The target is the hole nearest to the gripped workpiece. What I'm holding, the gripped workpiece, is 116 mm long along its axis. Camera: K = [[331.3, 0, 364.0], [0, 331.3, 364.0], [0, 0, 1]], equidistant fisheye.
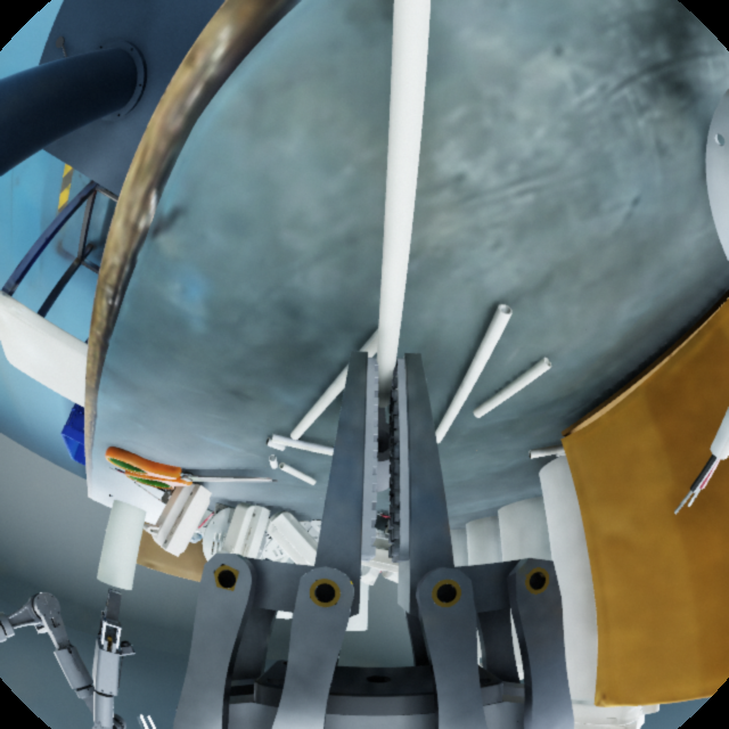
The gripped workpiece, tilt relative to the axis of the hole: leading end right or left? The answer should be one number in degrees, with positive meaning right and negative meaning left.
-1.3
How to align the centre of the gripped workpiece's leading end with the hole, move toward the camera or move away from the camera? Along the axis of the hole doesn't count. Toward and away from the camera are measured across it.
toward
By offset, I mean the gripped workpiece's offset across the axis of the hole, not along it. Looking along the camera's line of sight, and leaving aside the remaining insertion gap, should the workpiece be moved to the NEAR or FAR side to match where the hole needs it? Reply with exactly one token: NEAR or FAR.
NEAR
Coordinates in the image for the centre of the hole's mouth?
[379, 441]
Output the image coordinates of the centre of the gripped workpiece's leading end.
[382, 400]
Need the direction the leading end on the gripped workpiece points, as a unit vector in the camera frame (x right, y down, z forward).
[-0.01, 0.62, 0.78]
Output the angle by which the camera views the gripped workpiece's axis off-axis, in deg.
32.5 deg
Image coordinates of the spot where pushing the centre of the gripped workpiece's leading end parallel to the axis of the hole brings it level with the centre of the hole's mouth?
[380, 432]
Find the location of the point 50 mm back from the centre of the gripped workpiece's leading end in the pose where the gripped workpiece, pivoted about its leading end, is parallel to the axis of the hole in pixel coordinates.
[389, 276]
